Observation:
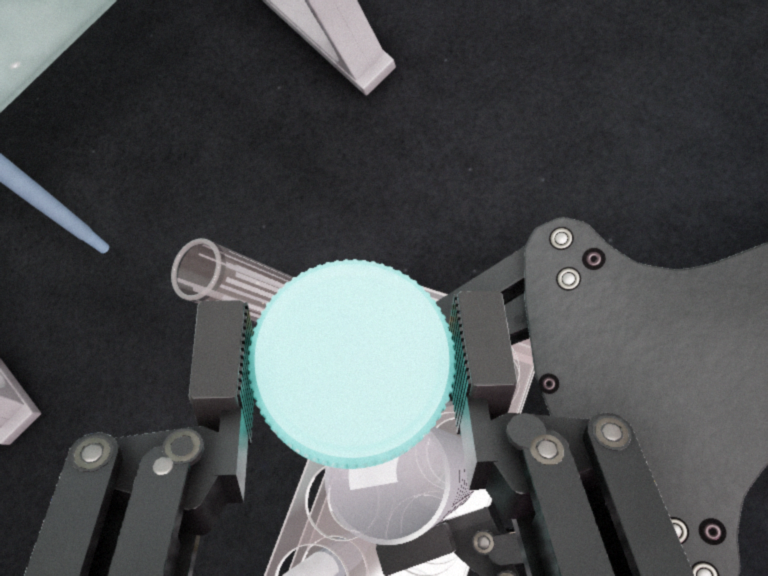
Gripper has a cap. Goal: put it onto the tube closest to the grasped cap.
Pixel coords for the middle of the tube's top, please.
(386, 477)

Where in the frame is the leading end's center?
(352, 368)

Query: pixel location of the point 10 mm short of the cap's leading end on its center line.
(352, 361)

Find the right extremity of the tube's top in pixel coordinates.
(451, 477)

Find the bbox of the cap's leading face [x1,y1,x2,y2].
[254, 275, 448, 468]

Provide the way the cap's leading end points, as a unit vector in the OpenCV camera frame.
[-0.05, 0.23, 0.97]

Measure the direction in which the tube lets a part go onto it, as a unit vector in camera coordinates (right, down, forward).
[0.19, 0.23, 0.95]

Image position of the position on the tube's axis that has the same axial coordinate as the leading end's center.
(346, 481)

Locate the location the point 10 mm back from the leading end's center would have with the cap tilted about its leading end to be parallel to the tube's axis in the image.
(338, 361)

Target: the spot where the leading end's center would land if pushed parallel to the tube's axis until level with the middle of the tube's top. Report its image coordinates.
(389, 389)

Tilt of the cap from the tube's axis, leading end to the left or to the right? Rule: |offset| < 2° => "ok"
Left

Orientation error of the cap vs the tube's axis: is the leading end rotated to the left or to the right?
Left

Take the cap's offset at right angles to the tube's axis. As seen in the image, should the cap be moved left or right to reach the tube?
Left

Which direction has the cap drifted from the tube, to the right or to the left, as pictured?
It has drifted to the right.

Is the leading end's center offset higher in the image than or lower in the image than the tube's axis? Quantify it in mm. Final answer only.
Higher, 19.2 mm

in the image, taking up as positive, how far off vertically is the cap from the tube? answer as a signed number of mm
+19.2 mm
